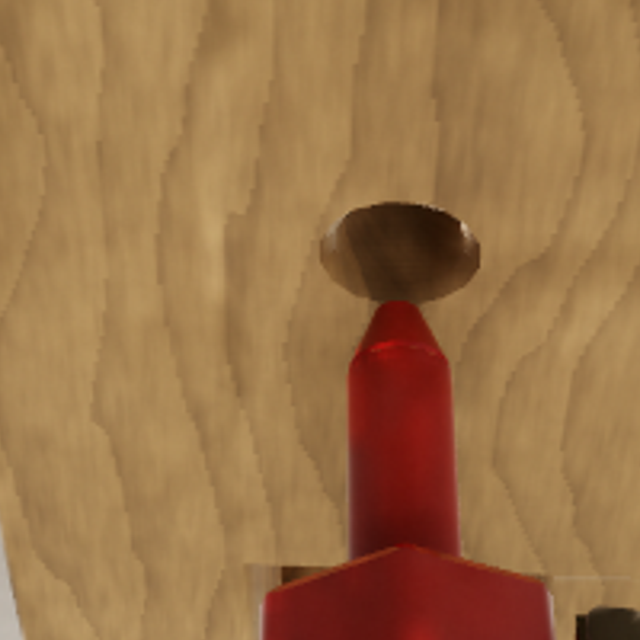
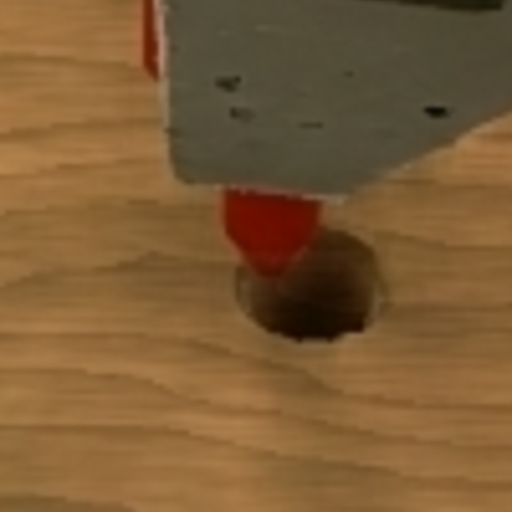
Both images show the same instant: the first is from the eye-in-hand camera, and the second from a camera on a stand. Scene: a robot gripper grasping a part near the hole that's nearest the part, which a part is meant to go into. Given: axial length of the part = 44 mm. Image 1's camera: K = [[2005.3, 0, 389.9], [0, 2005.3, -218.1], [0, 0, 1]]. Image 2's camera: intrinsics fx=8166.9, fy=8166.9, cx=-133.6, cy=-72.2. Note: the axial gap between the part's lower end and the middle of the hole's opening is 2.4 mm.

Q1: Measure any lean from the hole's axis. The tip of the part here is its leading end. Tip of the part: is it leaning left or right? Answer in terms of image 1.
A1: Left.
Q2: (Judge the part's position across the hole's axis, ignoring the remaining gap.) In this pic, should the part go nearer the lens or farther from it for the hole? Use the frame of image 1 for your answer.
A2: Nearer
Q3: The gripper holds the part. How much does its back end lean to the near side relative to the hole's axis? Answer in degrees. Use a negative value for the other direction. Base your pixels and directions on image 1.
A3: -0.3
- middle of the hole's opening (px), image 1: (399,254)
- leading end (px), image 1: (397,311)
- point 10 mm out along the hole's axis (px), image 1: (395,380)
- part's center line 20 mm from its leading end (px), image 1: (406,587)
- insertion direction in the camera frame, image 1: [0.03, -0.63, 0.78]
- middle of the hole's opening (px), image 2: (311,283)
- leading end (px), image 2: (269,261)
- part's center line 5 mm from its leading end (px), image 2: (271,217)
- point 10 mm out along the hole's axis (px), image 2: (316,188)
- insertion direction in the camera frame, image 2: [0.00, 0.70, 0.72]
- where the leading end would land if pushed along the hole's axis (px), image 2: (267,284)
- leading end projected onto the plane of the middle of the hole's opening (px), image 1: (398,282)
